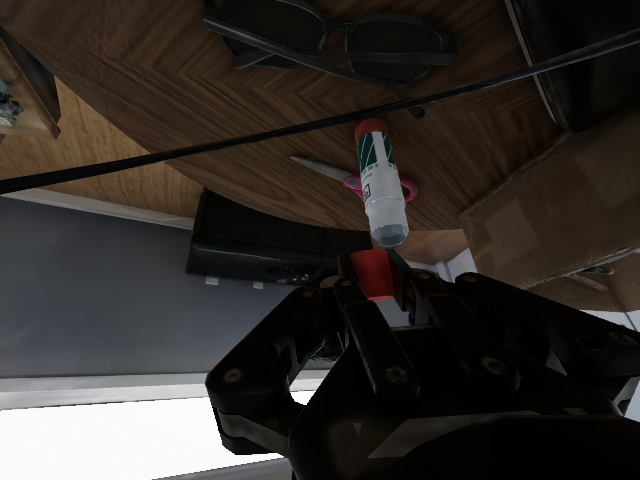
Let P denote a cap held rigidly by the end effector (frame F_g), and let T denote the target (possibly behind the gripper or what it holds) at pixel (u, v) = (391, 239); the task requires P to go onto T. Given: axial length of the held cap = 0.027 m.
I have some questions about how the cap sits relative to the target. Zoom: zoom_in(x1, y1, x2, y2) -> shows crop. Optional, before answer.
zoom_in(300, 190, 430, 320)
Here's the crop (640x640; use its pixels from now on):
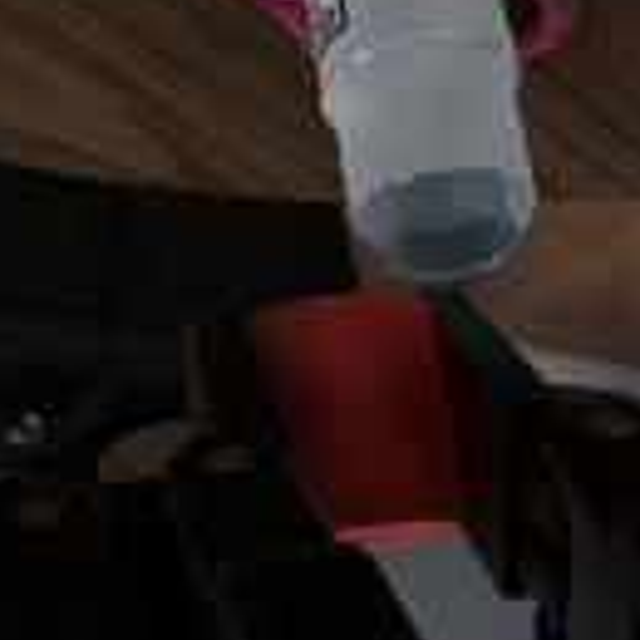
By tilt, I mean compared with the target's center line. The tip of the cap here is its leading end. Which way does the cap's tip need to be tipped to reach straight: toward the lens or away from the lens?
Away from the lens, by 9°.
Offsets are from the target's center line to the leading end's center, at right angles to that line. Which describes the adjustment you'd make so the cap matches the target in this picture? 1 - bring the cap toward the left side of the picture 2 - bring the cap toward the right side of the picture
2
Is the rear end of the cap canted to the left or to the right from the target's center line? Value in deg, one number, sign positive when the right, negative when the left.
1
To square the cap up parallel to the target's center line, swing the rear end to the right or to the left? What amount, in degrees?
1° left
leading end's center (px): (327,326)
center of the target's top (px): (449,245)
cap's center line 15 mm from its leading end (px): (346,444)
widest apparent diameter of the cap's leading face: 213 px
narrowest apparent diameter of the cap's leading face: 58 px
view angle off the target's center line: 62°
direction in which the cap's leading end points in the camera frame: [-0.09, -0.93, 0.35]
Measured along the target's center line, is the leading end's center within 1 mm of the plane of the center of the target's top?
no
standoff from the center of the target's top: 0.010 m
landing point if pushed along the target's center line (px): (318,258)
